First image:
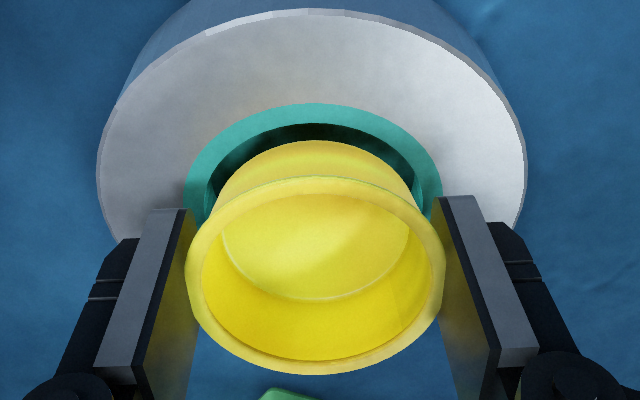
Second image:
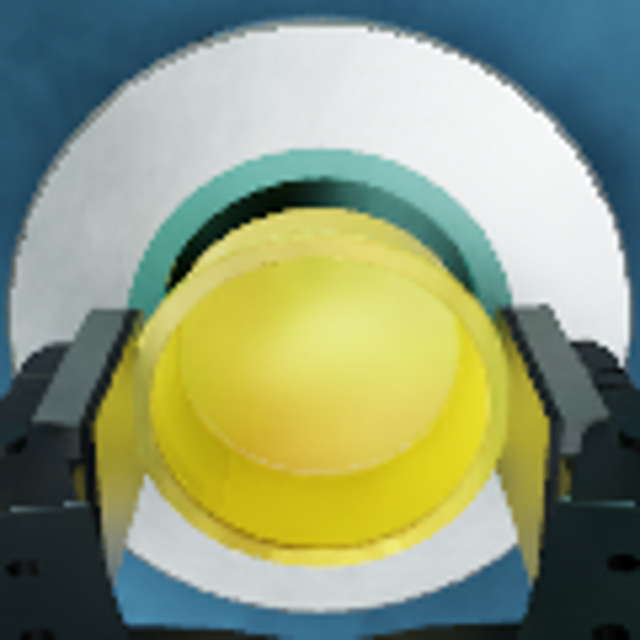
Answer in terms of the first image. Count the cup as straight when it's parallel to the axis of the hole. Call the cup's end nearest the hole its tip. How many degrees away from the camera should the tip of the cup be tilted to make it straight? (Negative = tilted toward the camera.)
-7°

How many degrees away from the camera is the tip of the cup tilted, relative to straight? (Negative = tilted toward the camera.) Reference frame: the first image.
7°
